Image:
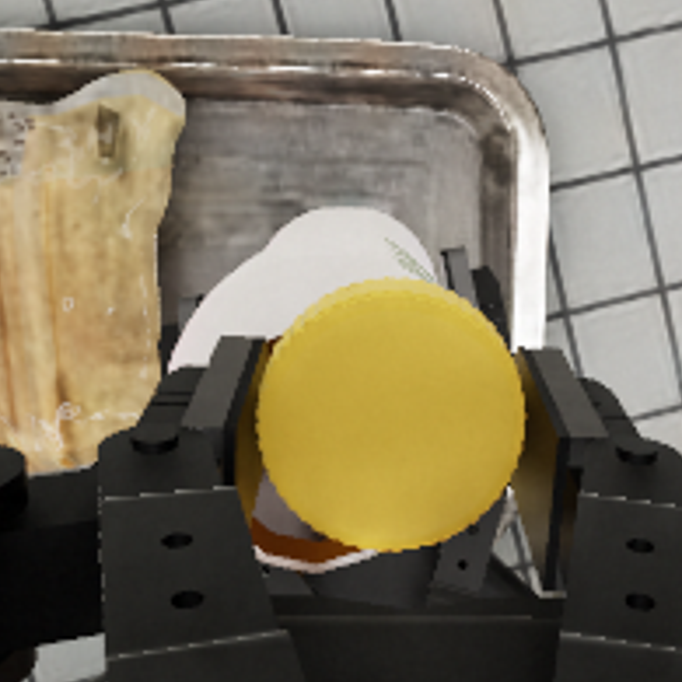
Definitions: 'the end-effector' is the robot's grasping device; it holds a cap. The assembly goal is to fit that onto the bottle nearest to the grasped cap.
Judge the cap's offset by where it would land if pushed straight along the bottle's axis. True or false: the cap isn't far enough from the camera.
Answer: True
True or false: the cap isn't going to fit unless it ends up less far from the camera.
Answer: False
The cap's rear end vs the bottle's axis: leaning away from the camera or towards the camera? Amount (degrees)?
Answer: 0 degrees
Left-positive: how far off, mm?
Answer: -11.3 mm
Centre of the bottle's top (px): [313, 471]
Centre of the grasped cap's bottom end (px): [391, 403]
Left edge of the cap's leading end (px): [261, 394]
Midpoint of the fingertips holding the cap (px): [390, 413]
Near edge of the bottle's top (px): [321, 367]
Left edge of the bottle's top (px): [204, 465]
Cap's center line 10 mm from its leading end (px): [392, 419]
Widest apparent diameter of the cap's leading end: 258 px
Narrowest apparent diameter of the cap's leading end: 248 px
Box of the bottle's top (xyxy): [205, 367, 419, 571]
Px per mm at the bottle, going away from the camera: 6.0
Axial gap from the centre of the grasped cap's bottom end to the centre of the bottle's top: 4.6 mm
